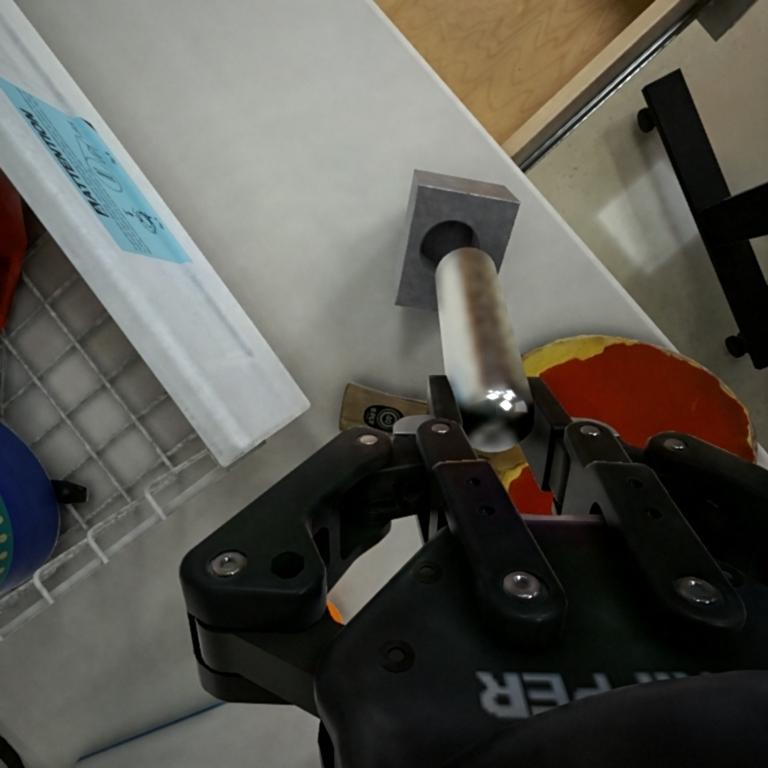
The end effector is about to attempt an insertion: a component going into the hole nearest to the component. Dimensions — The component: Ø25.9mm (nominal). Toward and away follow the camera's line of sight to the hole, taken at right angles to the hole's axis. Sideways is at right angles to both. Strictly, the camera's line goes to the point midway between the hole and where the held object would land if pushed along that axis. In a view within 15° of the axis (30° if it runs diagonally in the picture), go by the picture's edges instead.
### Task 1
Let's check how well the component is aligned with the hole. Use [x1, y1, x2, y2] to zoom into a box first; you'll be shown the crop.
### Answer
[330, 130, 620, 420]
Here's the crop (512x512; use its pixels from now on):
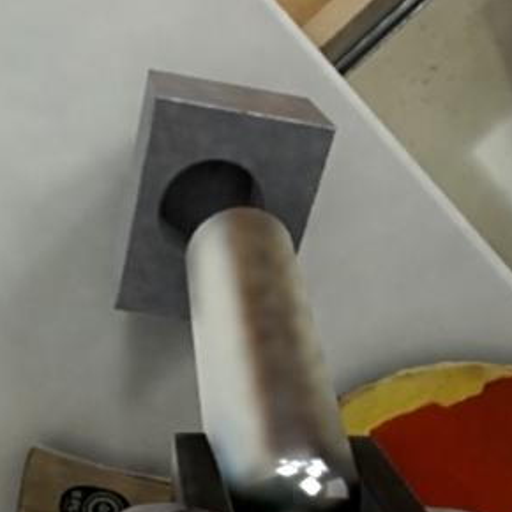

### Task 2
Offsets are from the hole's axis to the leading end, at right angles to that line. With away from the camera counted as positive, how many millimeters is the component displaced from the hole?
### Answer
4.6 mm

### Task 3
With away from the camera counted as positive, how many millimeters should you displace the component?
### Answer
-4.6 mm

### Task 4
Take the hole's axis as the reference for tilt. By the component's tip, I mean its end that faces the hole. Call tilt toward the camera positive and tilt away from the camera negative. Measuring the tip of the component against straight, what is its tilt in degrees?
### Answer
+9°

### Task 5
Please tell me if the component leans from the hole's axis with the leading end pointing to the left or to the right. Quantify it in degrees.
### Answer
Right, 5°

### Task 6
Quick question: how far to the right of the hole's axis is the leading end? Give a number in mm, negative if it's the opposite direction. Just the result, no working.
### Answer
+3.0

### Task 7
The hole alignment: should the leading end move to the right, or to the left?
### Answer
Left
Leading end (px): (238, 252)
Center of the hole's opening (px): (211, 213)
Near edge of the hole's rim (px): (193, 163)
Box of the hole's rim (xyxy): [157, 159, 265, 265]
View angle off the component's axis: 31°
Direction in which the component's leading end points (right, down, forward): [0.02, -0.68, 0.73]
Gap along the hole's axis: 20.8 mm
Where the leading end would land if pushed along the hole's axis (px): (227, 225)
